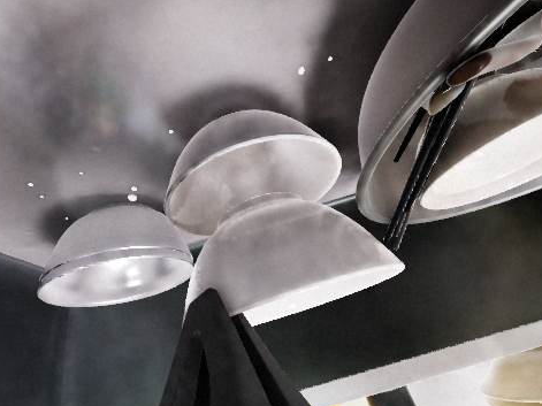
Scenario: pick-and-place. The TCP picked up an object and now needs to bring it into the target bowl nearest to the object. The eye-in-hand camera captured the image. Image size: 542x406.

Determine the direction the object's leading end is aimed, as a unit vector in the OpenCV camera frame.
[-0.26, -0.80, 0.54]

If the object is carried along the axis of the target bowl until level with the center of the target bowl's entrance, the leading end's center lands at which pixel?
(253, 197)

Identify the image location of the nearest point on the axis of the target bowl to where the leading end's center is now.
(260, 213)

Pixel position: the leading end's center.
(259, 213)

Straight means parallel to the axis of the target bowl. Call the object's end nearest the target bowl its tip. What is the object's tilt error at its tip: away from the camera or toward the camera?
The tip is off by 2° toward the camera.

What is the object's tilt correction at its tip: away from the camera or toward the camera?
The tip needs 2° away from the camera.

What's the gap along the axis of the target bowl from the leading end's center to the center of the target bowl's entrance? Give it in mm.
11.8 mm

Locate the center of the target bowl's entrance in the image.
(255, 197)

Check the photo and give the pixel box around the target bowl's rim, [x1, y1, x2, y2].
[169, 140, 337, 234]

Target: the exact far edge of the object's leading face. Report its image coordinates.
(263, 227)

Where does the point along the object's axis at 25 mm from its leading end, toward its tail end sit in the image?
(273, 253)

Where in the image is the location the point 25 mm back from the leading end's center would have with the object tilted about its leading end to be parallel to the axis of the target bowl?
(272, 253)

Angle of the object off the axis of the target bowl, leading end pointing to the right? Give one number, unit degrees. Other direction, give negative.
-1

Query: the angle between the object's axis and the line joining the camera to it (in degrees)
69

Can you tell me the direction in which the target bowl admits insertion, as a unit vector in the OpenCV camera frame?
[-0.23, -0.79, 0.57]
